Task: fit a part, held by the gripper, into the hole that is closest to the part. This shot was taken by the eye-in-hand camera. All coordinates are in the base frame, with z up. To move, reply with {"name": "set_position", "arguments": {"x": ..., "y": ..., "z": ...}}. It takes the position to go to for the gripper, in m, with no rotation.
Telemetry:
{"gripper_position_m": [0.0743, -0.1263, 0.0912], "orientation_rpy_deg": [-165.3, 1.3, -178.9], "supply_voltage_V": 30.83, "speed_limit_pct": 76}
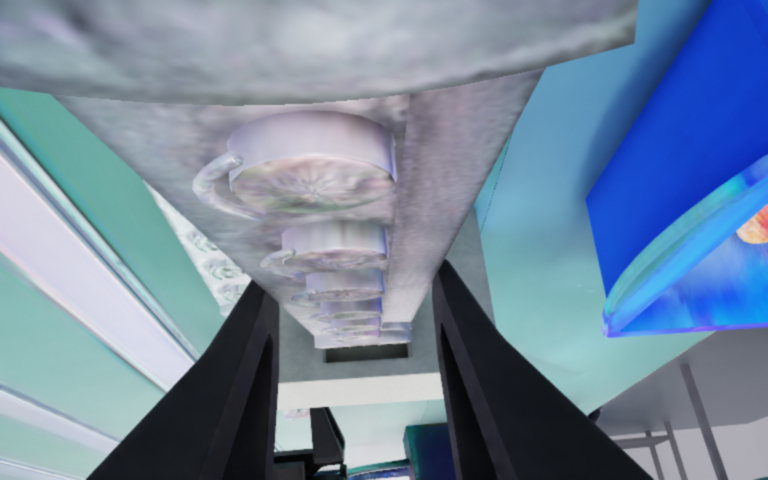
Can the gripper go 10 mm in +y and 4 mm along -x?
{"name": "set_position", "arguments": {"x": 0.0703, "y": -0.1163, "z": 0.0912}}

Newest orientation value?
[-165.3, 1.3, -178.9]
